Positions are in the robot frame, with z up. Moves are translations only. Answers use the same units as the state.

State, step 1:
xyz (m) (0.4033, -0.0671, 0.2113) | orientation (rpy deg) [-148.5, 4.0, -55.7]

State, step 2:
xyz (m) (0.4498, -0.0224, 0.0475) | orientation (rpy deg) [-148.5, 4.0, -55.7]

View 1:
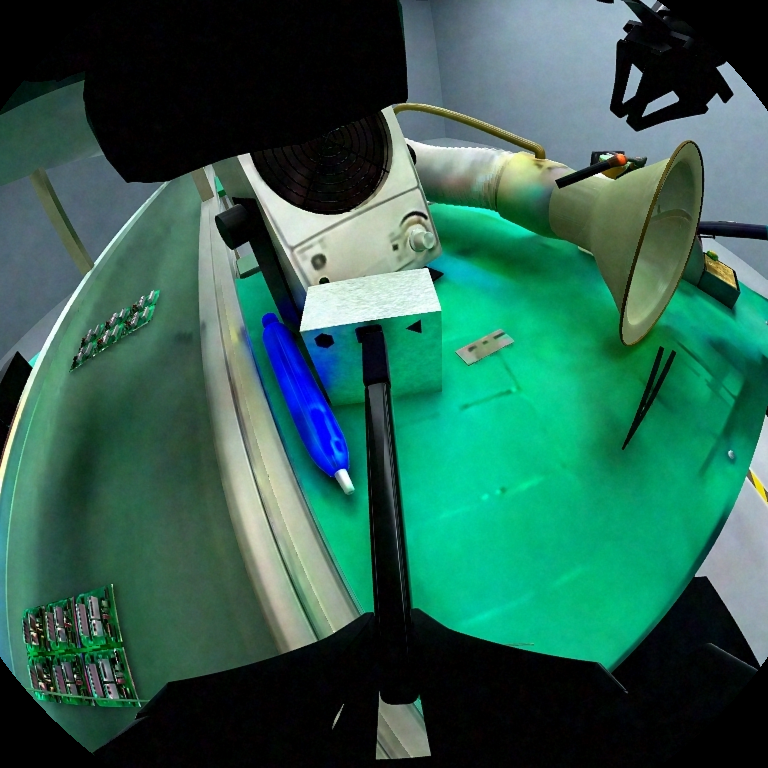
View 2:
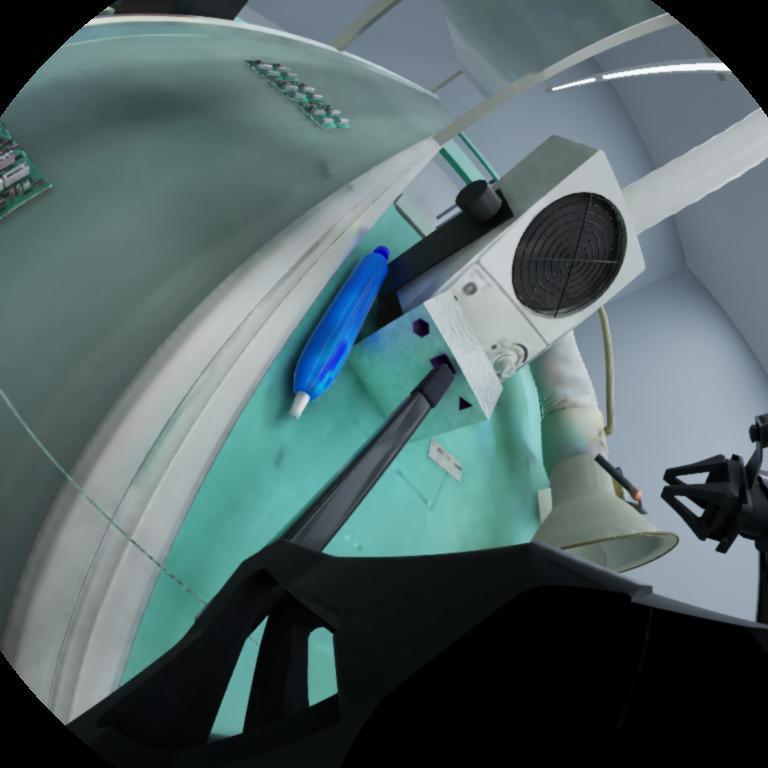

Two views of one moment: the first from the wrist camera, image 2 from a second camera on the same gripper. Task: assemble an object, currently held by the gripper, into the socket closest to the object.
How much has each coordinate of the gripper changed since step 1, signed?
(0.0465, 0.0447, -0.1638)

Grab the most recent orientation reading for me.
[-148.5, 4.0, -55.7]
